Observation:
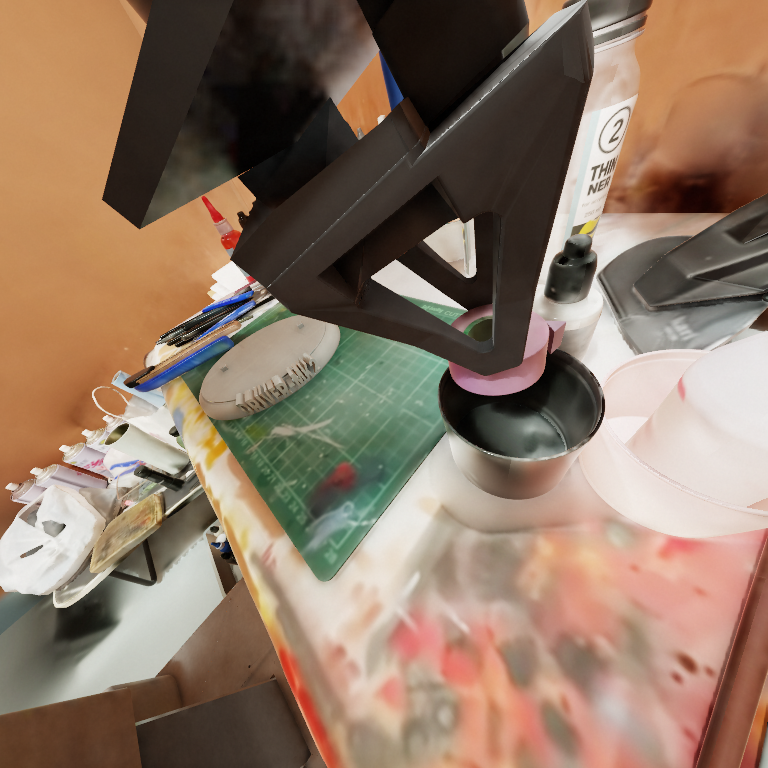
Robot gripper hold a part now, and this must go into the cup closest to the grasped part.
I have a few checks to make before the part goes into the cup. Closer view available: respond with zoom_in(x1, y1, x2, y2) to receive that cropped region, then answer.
zoom_in(330, 220, 660, 550)
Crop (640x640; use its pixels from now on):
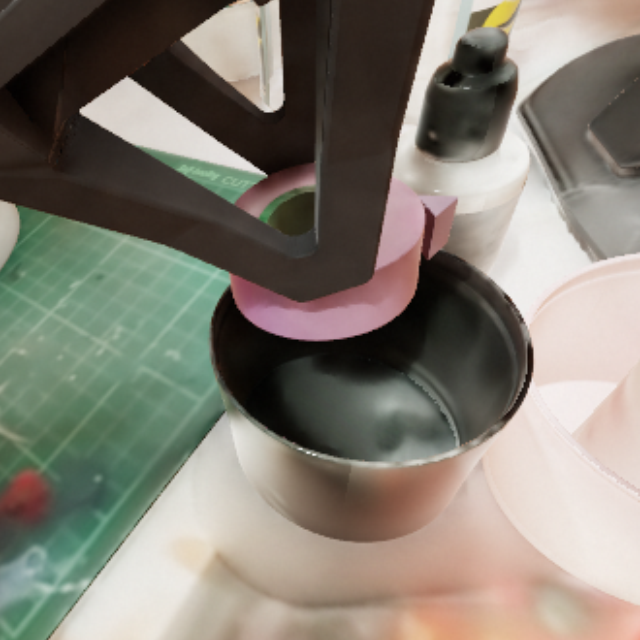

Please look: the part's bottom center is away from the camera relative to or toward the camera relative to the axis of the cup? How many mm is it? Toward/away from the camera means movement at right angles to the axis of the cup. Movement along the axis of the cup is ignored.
away, 15.4 mm

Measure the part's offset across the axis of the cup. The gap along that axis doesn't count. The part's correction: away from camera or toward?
Toward the camera.

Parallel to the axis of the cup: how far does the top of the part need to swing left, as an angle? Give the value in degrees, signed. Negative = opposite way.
-2

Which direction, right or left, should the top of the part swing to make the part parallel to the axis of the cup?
right

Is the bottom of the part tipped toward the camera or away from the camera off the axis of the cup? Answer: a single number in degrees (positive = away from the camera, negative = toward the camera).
-1

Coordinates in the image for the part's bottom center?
(317, 275)

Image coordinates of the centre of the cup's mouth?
(353, 330)

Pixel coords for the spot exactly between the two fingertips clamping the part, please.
(316, 219)

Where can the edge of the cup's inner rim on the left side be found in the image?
(214, 320)

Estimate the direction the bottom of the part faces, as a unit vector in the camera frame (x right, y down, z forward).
[0.30, 0.64, 0.71]

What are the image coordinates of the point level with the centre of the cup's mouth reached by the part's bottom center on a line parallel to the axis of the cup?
(317, 278)

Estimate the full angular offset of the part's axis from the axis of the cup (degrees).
2°
